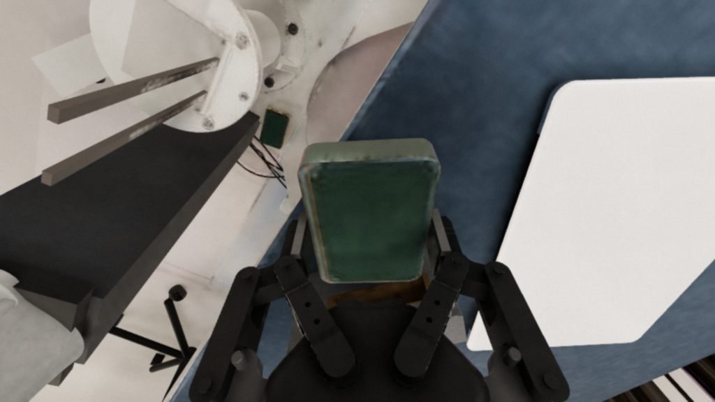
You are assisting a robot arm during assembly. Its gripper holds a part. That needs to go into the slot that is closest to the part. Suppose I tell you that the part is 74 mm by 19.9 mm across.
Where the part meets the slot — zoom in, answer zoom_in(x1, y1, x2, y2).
zoom_in(260, 92, 570, 402)
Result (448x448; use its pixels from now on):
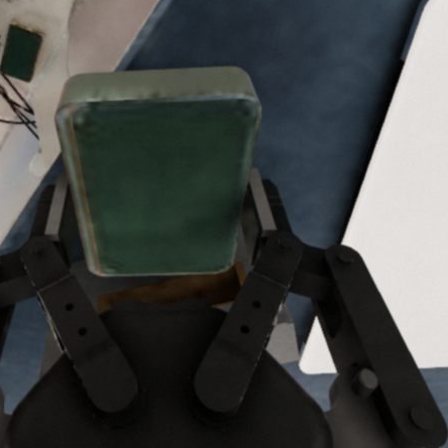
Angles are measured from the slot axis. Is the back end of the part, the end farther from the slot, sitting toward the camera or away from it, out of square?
Toward the camera
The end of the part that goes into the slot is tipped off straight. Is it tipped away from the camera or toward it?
away
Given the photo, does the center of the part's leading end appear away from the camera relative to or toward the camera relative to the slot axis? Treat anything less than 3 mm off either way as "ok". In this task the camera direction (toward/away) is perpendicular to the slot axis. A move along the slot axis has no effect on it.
Away
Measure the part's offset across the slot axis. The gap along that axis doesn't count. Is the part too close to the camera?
No.
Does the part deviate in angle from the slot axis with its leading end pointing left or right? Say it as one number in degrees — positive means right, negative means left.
-12
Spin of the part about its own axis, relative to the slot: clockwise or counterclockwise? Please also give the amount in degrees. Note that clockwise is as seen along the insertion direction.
4 degrees clockwise
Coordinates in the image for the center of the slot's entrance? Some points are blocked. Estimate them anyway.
(170, 296)
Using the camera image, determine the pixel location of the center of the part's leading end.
(159, 259)
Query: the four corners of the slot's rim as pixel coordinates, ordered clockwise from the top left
(104, 296), (234, 264), (244, 298), (103, 330)
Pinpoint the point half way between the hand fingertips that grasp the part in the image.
(157, 181)
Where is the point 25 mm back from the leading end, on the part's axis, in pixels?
(159, 230)
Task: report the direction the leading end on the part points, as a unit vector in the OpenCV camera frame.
[0.04, 0.75, 0.66]
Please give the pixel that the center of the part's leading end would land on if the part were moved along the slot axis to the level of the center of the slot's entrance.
(169, 282)
